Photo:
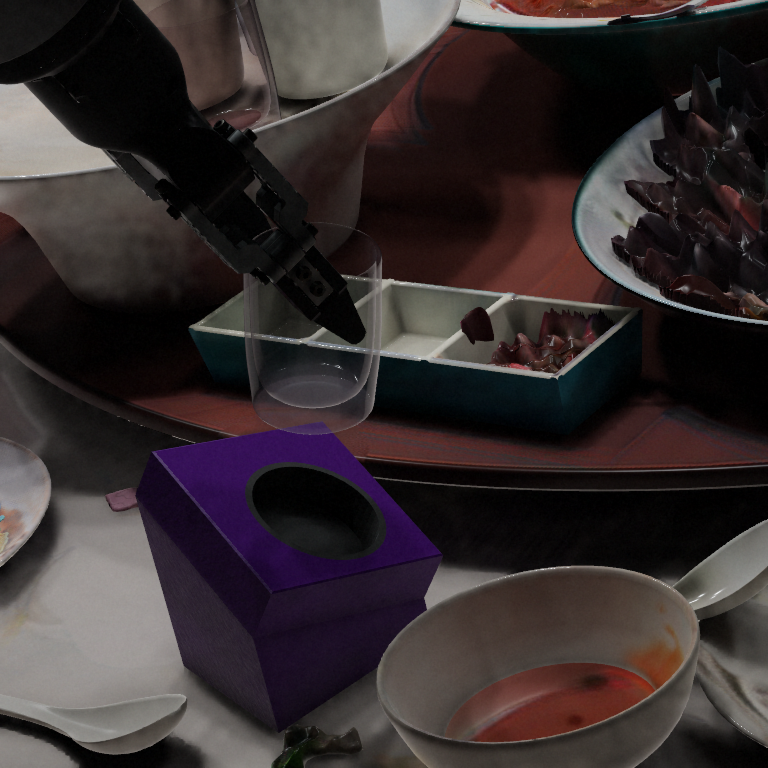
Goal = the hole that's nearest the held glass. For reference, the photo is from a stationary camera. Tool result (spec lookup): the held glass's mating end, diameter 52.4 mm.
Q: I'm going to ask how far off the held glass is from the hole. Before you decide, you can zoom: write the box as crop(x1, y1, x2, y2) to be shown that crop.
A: crop(120, 270, 450, 600)
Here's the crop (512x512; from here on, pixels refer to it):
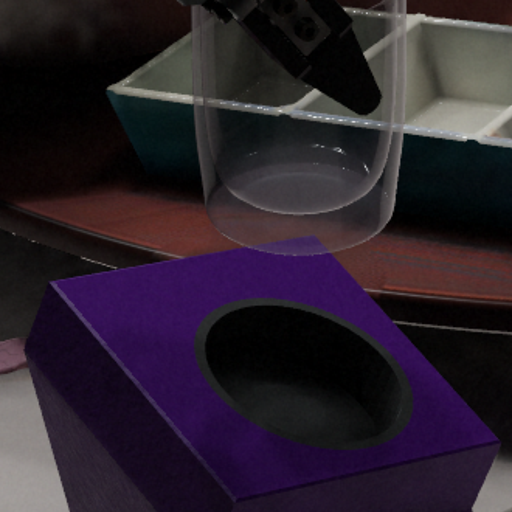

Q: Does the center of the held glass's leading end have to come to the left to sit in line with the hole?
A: no

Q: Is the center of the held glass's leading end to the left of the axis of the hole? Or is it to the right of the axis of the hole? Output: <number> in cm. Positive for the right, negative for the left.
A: -1.73

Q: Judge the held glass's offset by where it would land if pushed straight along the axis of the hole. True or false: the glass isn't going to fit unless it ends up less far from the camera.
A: True

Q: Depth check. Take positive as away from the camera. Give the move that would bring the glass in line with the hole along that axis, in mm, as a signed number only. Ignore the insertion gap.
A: -13.3

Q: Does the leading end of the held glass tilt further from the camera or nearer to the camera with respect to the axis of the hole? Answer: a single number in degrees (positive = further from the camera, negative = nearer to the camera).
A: -1

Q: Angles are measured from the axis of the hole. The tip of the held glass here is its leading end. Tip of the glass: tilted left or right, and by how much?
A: Right by 19°
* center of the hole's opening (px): [304, 372]
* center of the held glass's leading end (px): [299, 208]
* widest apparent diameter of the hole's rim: 208 px
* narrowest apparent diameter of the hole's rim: 120 px
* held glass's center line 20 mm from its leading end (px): [299, 141]
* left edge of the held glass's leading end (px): [208, 199]
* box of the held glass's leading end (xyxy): [205, 161, 393, 257]
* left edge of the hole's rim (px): [207, 332]
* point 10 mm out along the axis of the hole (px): [316, 343]
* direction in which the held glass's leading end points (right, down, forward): [-0.01, 0.86, 0.50]
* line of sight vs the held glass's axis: 59 degrees
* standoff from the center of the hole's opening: 3.83 cm
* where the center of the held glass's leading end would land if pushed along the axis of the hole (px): [254, 320]
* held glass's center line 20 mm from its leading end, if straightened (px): [324, 148]
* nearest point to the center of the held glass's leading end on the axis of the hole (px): [351, 260]
